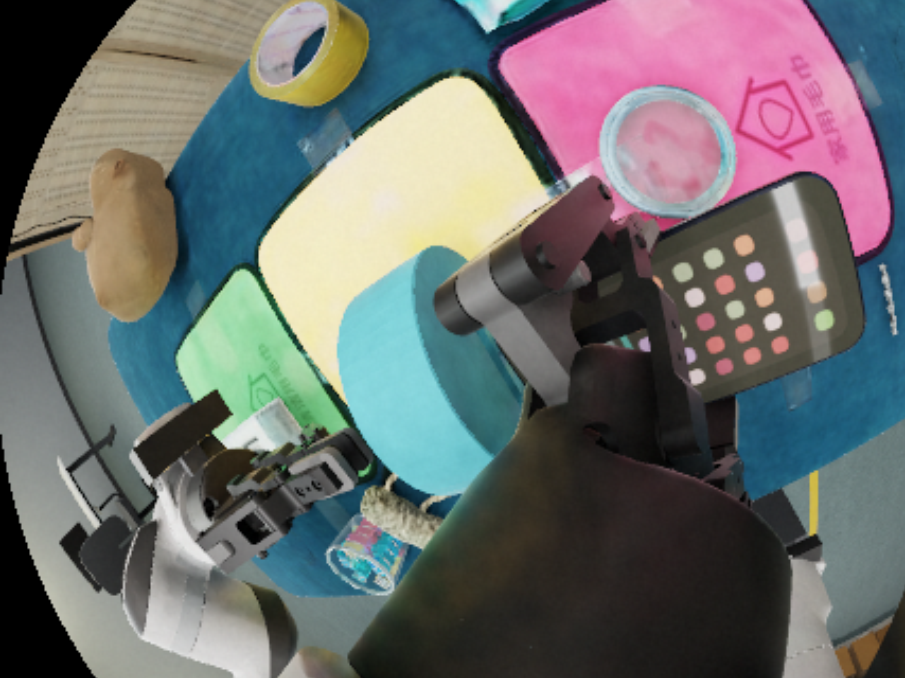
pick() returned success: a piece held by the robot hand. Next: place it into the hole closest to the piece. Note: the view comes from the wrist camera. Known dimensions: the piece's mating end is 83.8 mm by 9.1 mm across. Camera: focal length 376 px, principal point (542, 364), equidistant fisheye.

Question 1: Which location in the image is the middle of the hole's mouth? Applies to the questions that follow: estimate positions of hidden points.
(492, 352)
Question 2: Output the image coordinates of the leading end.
(530, 388)
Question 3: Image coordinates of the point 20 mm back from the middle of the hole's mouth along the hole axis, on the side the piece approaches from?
(524, 337)
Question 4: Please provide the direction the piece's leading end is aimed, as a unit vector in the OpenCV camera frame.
[-0.80, 0.35, 0.49]
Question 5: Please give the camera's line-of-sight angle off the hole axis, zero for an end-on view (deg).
68.8 degrees
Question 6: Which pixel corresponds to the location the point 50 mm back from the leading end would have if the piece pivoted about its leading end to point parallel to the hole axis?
(616, 351)
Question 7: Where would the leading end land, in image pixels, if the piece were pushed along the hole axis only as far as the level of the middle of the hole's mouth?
(510, 396)
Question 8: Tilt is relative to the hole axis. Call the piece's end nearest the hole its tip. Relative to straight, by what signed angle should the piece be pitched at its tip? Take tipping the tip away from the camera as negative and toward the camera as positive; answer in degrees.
+14.6°
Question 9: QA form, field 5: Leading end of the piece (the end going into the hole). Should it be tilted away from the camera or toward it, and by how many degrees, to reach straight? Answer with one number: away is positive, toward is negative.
-14.6°
